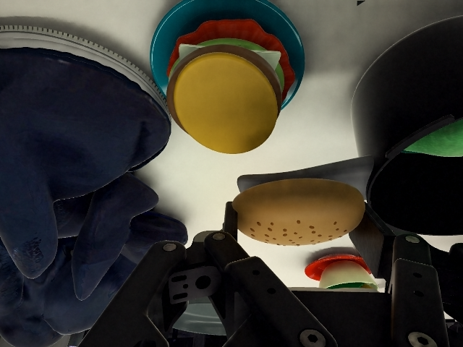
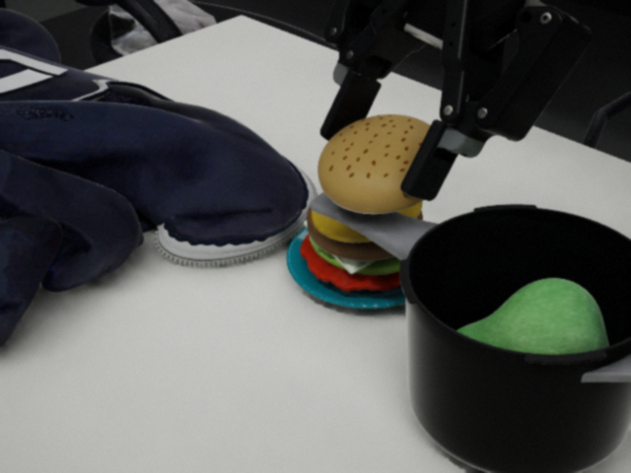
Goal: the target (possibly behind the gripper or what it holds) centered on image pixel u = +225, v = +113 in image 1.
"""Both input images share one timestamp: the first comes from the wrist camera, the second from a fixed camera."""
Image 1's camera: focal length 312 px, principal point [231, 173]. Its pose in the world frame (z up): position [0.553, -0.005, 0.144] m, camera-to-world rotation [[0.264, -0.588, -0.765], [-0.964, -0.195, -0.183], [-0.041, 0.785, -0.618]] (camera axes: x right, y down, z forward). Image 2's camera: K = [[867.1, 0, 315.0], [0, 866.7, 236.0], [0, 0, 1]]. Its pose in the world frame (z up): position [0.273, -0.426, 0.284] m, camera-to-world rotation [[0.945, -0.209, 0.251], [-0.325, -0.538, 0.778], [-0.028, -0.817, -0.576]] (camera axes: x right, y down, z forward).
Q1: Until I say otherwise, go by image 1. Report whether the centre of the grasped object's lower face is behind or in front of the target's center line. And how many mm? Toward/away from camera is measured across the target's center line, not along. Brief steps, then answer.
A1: Image 1: leading end at [294, 202], target at [225, 113]
Image 2: leading end at [384, 170], target at [367, 203]
Let g be the gap along the axis, d the offset away from image 1's camera, and s the offset to the right in image 1
s ≈ 37.4 mm
In image 1 it looks 43.5 mm out along the axis: 0.66 g + 0.75 d - 0.12 s = 43.5
In image 2 it looks 16.8 mm out along the axis: 0.84 g - 0.36 d - 0.41 s = 16.8
Solving: g = 47.7 mm, d = 22.0 mm
Answer: Behind, 22.0 mm
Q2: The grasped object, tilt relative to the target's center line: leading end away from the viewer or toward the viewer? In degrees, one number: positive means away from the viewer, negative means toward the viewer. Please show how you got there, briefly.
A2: Leading end at [294, 202]
20 mm back along its center line: [297, 240]
If it were straight, that would be at [298, 237]
The difference has a component of 4.2 px away from the viewer
At about 0.93 px/mm, that's 4.2 / 0.93 = 4.5 mm
Its tail end leans asin(4.5 / 20) = 13° that way, so its leading end points toward the viewer
Answer: -13
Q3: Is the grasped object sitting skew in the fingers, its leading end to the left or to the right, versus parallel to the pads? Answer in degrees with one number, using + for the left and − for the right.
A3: 1
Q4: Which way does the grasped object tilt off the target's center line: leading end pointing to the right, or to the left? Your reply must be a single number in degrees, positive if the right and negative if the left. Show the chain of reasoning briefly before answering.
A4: Leading end at [294, 202]
20 mm back along its center line: [297, 240]
If it were straight, that would be at [298, 237]
The difference has a component of 0.6 px to the right
At about 2.04 px/mm, that's 0.6 / 2.04 = 0.3 mm
Its tail end leans asin(0.3 / 20) = 1° that way, so its leading end points to the left
Answer: -1
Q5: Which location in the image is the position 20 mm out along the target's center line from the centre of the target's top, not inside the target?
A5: [223, 137]
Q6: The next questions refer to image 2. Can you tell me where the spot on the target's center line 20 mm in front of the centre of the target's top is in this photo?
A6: [367, 174]
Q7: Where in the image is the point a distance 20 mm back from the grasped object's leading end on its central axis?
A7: [378, 140]
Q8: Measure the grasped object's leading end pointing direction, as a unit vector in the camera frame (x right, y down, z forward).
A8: [0.19, 0.70, 0.68]
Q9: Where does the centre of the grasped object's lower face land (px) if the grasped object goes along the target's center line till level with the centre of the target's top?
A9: [382, 245]
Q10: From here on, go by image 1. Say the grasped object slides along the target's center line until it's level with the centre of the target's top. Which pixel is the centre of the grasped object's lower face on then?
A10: [288, 138]
